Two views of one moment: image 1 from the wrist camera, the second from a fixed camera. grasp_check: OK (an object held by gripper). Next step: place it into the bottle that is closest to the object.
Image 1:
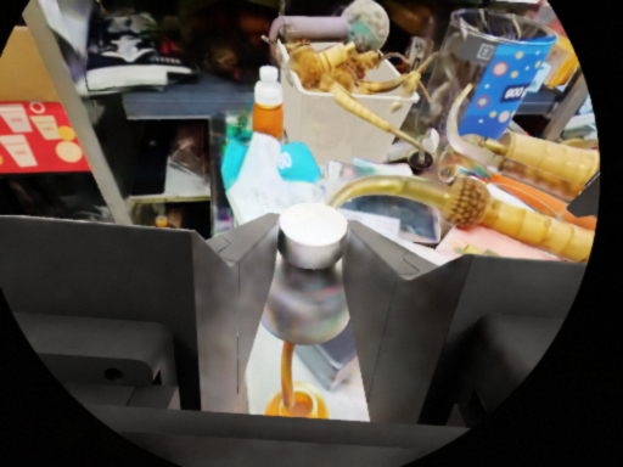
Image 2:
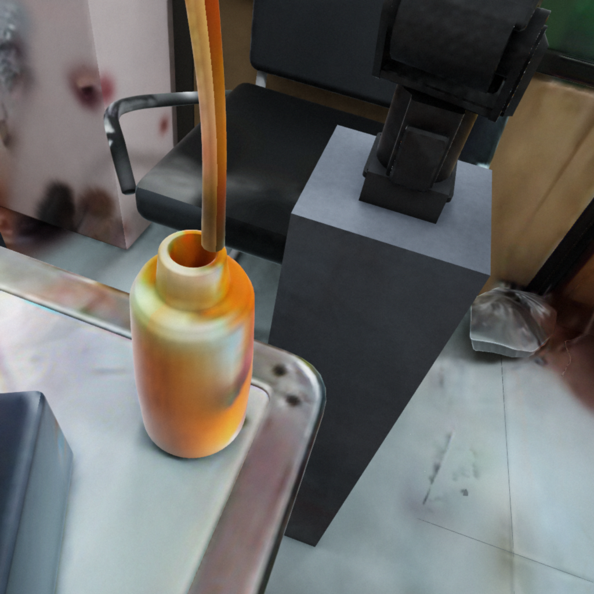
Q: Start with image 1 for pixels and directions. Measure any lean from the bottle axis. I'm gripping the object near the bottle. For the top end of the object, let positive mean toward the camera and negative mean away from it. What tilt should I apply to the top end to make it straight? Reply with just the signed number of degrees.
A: 7

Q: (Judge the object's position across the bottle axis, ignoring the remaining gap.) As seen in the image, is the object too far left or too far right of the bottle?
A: Too far left

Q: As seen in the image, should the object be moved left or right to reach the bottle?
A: Right

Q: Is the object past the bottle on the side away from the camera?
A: No
